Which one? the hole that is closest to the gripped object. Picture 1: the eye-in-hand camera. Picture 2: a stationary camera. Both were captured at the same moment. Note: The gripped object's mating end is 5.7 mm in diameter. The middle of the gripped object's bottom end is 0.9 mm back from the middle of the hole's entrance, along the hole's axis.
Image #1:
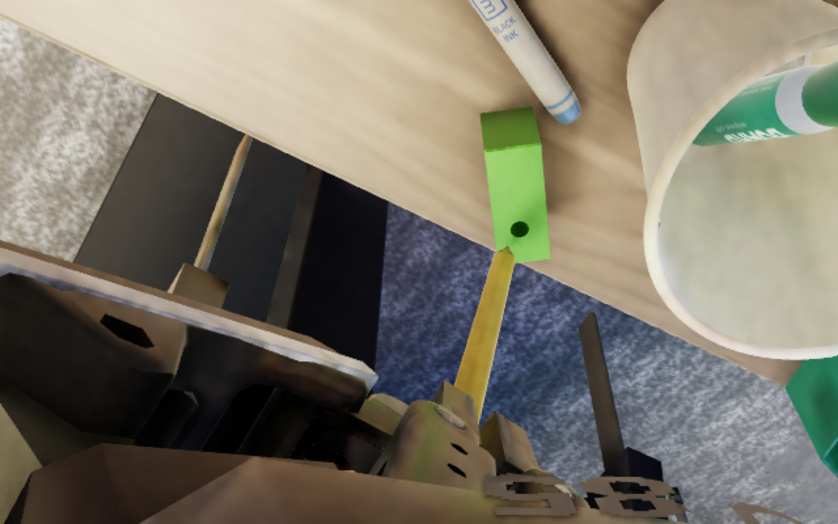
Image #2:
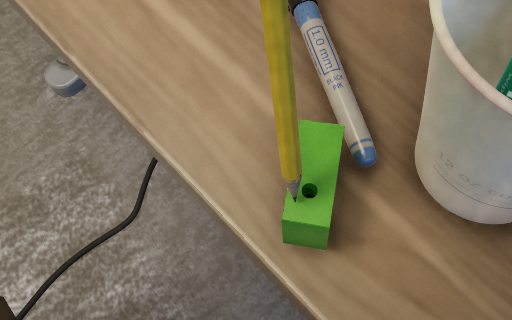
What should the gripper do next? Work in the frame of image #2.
Tilt the gripped object's back end 4° to the right and 17° toward the viewer, pivoting on its leading end. Shift the gripped object 5 mm to the right and 5 mm away from the viewer. Then push it straight in.
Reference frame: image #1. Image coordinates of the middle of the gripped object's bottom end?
(507, 246)
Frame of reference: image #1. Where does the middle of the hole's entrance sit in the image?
(519, 229)
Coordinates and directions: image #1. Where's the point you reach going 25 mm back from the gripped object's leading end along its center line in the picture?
(501, 268)
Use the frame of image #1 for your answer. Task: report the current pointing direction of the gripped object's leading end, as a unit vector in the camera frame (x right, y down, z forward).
[0.16, -0.29, 0.94]
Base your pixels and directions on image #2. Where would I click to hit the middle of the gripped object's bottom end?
(295, 201)
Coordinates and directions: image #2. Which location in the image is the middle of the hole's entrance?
(309, 190)
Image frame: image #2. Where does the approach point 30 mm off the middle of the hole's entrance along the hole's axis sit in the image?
(311, 158)
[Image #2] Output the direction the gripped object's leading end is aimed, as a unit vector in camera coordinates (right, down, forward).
[0.11, 0.66, 0.74]
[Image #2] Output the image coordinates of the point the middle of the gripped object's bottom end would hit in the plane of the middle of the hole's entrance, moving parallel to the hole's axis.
(295, 202)
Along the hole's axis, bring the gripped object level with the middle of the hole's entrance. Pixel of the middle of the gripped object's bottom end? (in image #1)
(507, 245)
